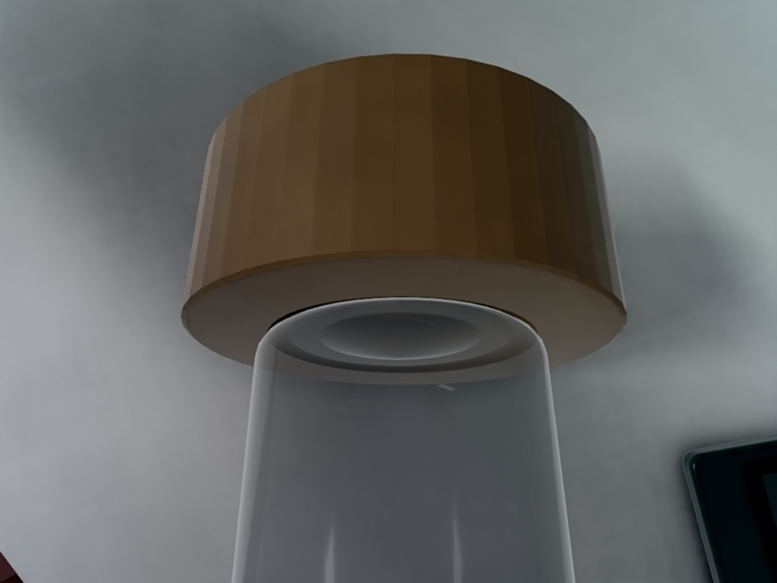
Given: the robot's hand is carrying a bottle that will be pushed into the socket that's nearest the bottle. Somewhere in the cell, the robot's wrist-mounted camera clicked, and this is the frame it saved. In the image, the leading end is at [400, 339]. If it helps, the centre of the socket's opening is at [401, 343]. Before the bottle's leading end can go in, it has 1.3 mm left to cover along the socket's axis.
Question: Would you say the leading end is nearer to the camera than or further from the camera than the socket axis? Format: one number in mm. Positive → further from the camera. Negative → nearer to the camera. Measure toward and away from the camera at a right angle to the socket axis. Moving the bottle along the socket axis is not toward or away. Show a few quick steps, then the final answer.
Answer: Leading end at [400, 339], socket at [401, 343]
Gap along the axis ≈ 1.3 mm
Pushed straight in, it lands at [400, 333]
Its miss has a component of 9.8 px nearer to the camera
Scale that way ≈ 1.22 px/mm
Offset = 9.8 / 1.22 = 8.0 mm
Answer: -8.0

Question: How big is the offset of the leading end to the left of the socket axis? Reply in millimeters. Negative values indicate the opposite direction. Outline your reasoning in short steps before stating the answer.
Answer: Leading end at [400, 339], socket at [401, 343]
Gap along the axis ≈ 1.3 mm
Pushed straight in, it lands at [400, 333]
Its miss has a component of 1.5 px to the left
Scale that way ≈ 4.32 px/mm
Offset = 1.5 / 4.32 = 0.3 mm
Answer: 0.3

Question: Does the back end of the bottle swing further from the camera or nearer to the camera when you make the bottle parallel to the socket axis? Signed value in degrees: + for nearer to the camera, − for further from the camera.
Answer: 0

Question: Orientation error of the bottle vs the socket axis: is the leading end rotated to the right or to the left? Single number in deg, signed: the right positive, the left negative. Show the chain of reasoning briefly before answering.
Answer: Leading end at [400, 339]
30 mm back along its center line: [401, 482]
If it were straight, that would be at [399, 482]
The difference has a component of 1.5 px to the right
At about 4.94 px/mm, that's 1.5 / 4.94 = 0.3 mm
Its back end leans asin(0.3 / 30) = 1° that way, so its leading end points to the left
Answer: -1

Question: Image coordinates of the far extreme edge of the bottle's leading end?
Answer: [400, 369]

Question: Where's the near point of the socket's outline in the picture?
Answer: [401, 296]
